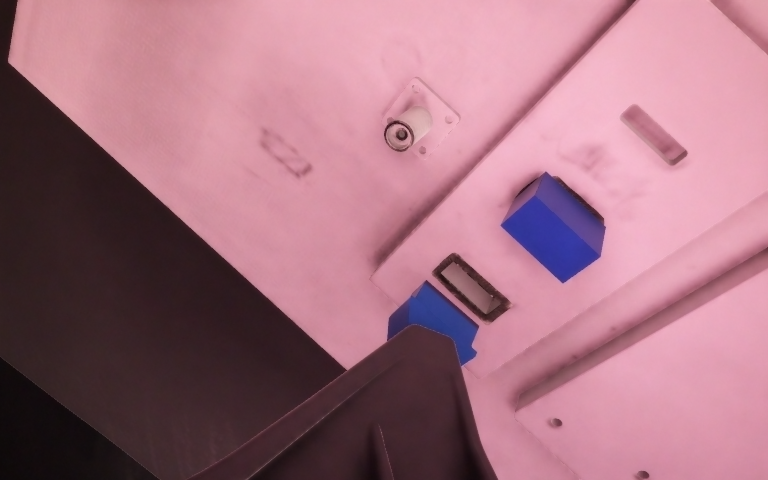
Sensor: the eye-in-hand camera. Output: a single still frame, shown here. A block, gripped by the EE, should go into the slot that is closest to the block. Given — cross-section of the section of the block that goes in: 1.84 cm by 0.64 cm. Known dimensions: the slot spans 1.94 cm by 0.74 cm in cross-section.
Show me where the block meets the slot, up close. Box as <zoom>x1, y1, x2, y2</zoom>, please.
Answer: <zoom>380, 200, 600, 420</zoom>
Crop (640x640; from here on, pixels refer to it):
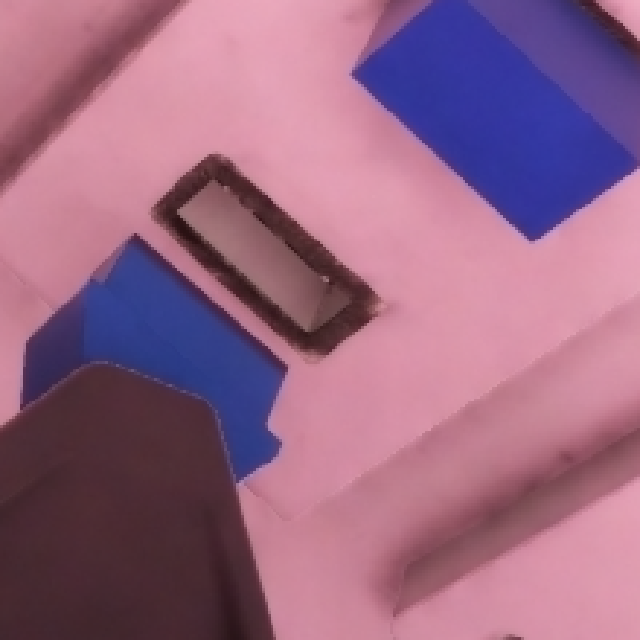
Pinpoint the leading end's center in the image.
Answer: (190, 318)
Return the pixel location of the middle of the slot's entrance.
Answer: (262, 258)
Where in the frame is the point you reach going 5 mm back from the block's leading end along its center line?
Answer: (174, 350)
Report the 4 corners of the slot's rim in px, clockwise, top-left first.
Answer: (172, 215), (215, 175), (355, 303), (308, 339)
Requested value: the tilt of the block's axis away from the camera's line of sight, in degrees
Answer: 40°
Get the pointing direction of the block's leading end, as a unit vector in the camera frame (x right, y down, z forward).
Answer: [0.38, -0.47, 0.80]
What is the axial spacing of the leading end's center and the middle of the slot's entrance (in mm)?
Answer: 22.1 mm
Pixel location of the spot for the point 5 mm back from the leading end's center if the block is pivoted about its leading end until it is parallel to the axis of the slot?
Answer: (173, 349)
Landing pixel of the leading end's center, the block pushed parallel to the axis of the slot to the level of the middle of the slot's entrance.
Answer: (258, 197)
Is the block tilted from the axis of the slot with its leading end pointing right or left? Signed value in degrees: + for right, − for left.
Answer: -1
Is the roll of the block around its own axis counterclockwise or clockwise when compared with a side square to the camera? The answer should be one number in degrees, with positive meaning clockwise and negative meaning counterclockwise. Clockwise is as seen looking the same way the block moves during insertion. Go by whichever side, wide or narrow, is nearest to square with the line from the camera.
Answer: +17
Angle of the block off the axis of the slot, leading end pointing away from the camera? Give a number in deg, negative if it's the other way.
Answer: 0
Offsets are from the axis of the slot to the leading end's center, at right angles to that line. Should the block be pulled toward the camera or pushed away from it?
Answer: pushed
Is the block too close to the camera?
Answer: Yes.
